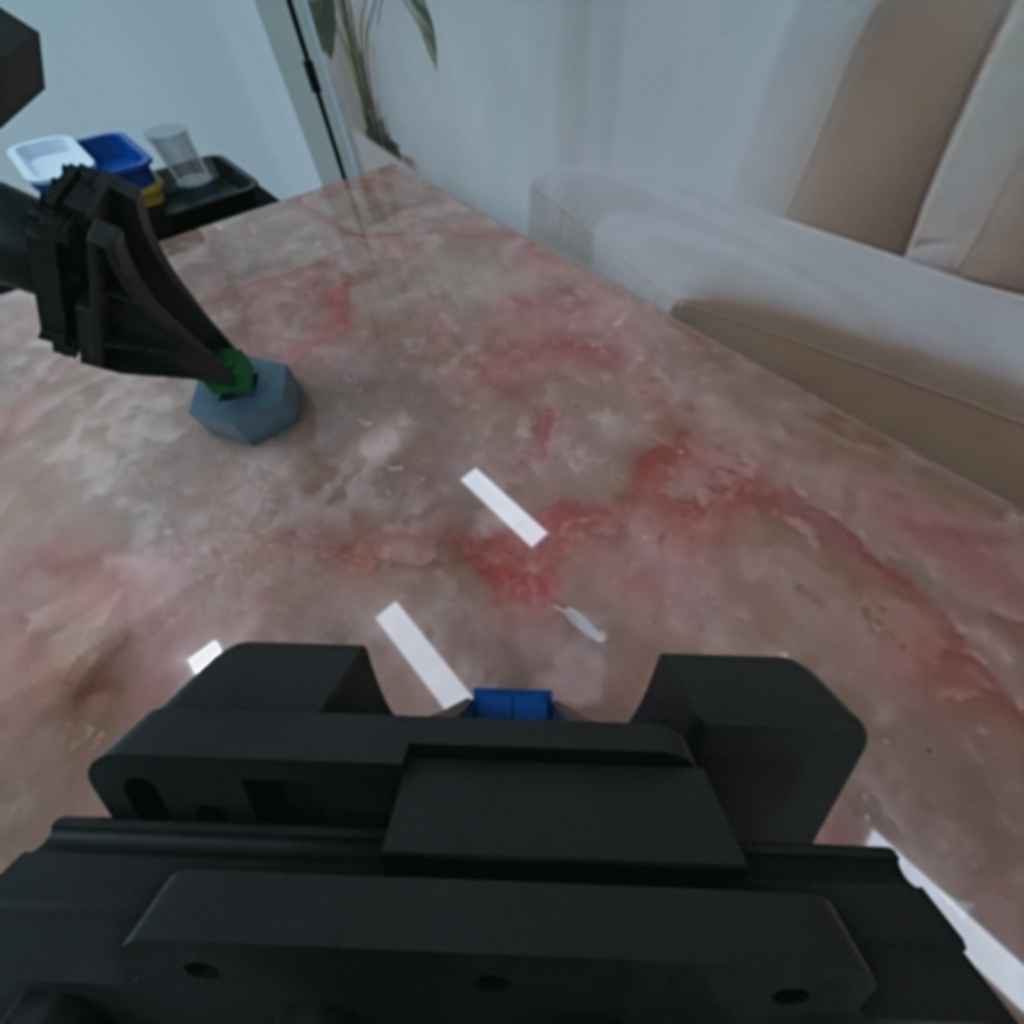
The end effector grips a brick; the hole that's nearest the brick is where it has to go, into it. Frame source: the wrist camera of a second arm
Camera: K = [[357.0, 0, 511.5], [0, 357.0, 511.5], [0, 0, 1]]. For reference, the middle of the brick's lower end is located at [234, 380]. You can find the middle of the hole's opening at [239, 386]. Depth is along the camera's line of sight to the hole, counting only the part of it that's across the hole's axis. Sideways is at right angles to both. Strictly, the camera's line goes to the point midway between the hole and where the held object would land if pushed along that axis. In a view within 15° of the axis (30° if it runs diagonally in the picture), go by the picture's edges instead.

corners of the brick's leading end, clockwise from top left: [216, 371], [253, 366], [252, 389], [213, 395]
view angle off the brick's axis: 56°
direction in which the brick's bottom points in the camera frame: [-0.05, 0.49, 0.87]
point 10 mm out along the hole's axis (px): [232, 378]
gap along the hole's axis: 9.7 mm
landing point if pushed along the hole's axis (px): [241, 388]
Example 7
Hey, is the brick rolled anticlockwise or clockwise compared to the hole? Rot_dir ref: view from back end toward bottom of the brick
anticlockwise
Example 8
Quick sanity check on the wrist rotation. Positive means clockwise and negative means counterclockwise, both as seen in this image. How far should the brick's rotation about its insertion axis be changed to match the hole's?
4°
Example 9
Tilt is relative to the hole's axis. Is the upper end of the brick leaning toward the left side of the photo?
No
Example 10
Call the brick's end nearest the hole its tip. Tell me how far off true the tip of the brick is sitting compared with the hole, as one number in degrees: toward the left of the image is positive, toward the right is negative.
3°
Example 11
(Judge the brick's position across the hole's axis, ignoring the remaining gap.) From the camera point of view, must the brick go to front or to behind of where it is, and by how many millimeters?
To behind, 3.5 mm
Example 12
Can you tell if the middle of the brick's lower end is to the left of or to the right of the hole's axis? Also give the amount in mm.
right, 0.5 mm
